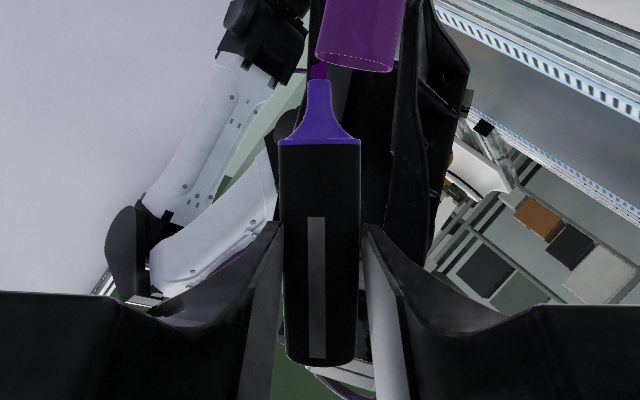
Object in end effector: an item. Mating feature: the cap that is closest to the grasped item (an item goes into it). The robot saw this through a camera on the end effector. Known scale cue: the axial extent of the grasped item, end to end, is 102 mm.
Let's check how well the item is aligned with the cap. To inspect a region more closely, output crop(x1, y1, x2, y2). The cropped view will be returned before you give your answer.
crop(230, 0, 470, 240)
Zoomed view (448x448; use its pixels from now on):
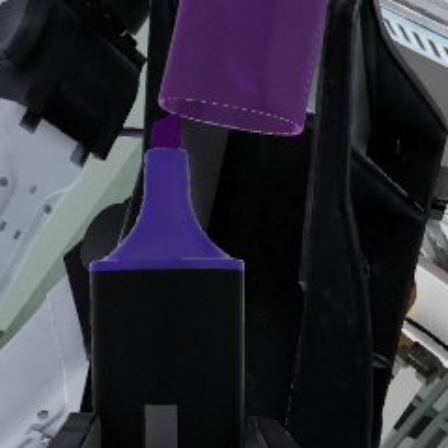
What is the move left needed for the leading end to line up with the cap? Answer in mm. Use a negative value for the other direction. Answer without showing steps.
-11.2
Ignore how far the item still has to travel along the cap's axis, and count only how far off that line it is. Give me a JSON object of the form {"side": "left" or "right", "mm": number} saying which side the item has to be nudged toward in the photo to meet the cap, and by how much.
{"side": "right", "mm": 11.2}
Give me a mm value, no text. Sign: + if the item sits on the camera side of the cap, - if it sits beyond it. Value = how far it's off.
5.2
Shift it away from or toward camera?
Away
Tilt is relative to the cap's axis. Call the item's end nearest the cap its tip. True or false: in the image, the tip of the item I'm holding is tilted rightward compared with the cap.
False
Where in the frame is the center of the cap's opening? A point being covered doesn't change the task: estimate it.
(229, 117)
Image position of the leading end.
(167, 114)
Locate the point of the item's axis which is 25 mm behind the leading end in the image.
(167, 256)
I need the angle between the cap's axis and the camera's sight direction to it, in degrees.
77
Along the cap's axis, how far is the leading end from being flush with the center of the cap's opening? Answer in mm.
3.0 mm
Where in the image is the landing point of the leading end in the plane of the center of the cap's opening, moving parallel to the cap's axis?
(170, 97)
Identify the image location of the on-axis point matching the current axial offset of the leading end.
(226, 133)
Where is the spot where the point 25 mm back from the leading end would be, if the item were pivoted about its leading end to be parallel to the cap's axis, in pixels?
(138, 254)
